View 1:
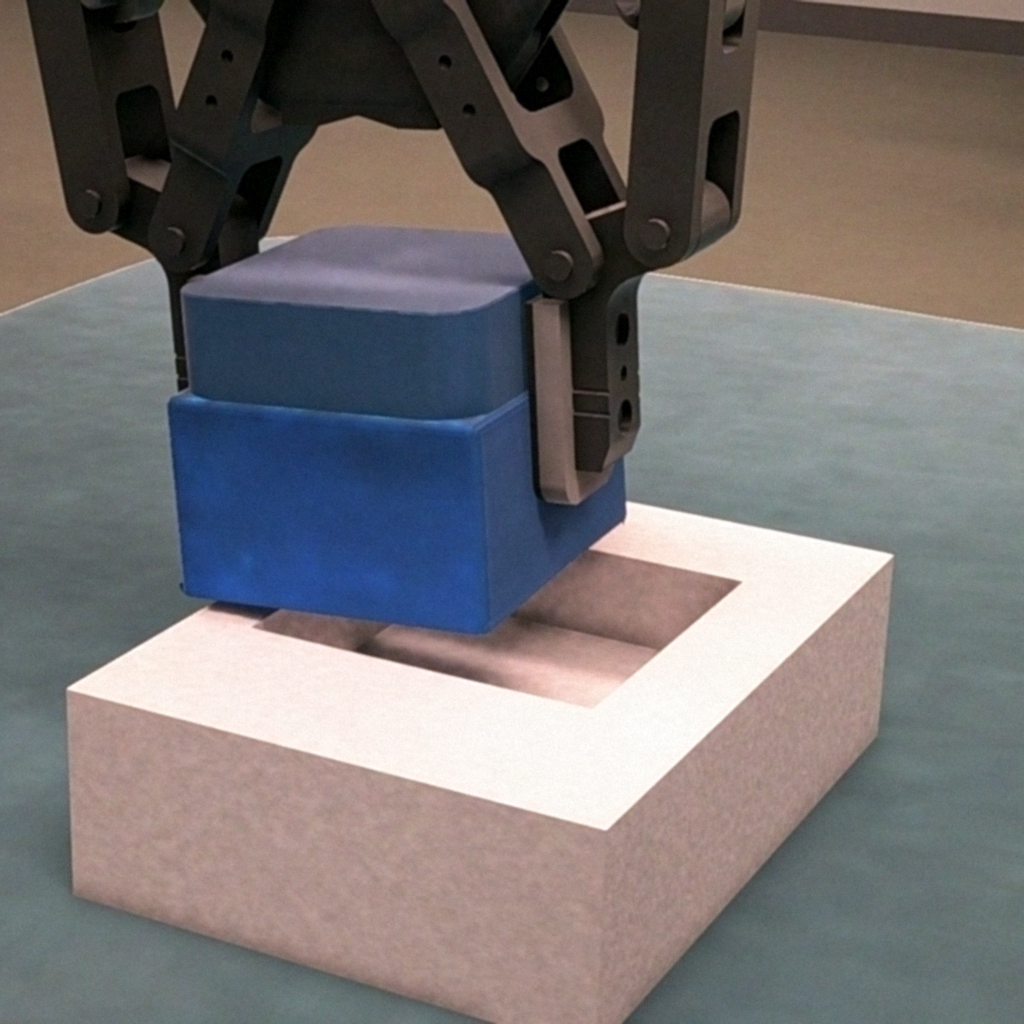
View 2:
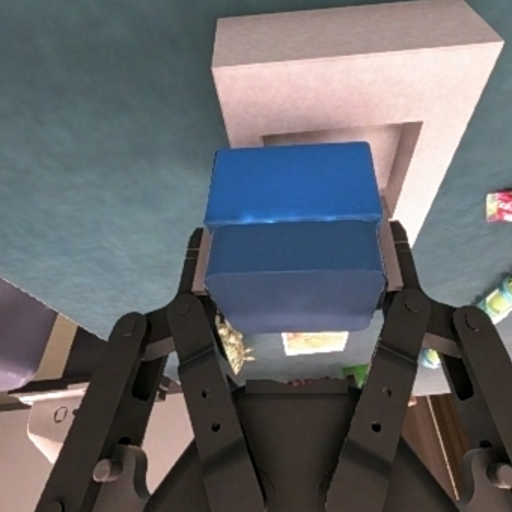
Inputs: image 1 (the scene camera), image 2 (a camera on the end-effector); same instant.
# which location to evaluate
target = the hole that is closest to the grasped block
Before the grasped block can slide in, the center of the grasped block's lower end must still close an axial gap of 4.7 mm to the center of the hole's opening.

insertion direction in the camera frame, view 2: [-0.07, -0.78, 0.62]
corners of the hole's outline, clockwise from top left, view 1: (250, 627), (432, 515), (743, 581), (592, 709)
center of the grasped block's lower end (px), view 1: (410, 558)
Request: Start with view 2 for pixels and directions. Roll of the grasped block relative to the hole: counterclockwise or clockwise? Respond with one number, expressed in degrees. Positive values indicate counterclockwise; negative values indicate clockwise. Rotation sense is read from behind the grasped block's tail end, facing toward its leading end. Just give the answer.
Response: +1
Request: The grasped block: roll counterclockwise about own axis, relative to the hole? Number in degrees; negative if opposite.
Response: +1
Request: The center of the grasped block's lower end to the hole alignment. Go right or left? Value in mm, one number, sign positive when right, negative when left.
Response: +20
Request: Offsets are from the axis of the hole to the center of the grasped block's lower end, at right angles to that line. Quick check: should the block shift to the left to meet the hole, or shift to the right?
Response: It should shift to the right.
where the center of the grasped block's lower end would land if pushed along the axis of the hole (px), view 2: (294, 187)
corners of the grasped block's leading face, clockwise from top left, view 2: (216, 149), (369, 140), (355, 228), (243, 232)
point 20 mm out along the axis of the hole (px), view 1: (508, 503)
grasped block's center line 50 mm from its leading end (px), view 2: (296, 291)
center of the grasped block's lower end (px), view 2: (295, 194)
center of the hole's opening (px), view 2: (336, 184)
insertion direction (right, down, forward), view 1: [-0.03, 0.94, 0.34]
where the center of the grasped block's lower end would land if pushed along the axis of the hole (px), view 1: (409, 581)
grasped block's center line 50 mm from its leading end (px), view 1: (394, 301)
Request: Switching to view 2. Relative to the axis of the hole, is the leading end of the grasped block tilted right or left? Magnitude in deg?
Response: right, 5°
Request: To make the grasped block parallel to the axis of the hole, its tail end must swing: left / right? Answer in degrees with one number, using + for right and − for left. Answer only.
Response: +5
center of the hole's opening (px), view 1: (504, 603)
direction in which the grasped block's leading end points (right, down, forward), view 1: [0.05, 0.95, 0.32]
